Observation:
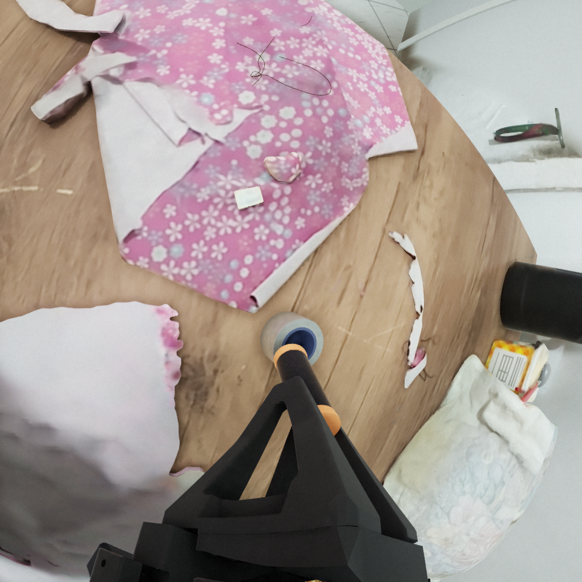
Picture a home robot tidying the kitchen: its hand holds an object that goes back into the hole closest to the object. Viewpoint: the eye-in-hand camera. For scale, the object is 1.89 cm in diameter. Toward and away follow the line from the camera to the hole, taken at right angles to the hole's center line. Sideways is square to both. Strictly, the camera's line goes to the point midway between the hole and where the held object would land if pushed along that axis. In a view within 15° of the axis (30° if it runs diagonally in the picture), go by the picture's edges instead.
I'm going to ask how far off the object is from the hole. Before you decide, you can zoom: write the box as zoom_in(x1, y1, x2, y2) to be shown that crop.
zoom_in(220, 310, 320, 410)
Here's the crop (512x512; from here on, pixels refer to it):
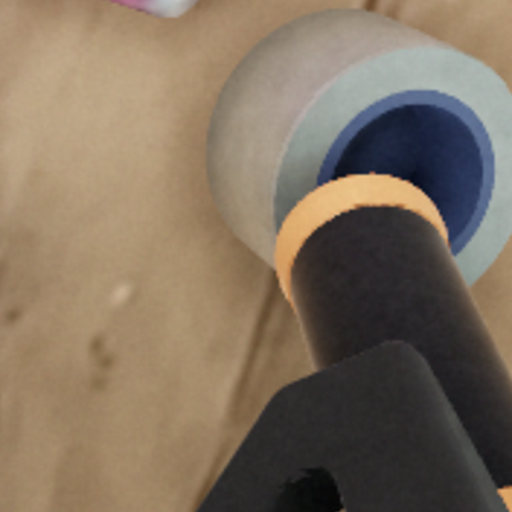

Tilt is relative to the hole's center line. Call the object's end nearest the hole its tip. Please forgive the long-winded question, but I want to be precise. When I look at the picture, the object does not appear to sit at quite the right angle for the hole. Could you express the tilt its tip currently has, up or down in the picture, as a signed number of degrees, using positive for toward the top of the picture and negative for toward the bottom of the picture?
+17.0°

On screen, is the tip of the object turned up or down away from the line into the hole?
up

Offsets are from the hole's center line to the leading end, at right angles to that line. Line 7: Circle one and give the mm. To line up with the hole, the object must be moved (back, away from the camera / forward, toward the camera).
Back, away from the camera, 6 mm

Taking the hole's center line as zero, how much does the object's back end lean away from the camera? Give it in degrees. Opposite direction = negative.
-5.3

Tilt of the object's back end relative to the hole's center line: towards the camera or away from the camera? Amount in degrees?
5.3 degrees towards

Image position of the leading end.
[359, 246]

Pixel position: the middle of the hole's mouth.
[407, 188]

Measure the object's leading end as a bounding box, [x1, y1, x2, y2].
[273, 172, 442, 316]

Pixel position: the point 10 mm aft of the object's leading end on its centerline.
[378, 296]

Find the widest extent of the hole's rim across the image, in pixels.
176

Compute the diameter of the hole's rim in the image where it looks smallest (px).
143

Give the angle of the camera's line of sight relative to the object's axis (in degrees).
34.5

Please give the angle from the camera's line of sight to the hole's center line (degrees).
35.1

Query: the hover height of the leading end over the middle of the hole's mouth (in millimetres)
7

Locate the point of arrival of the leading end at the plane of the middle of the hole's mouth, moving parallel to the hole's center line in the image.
[331, 225]
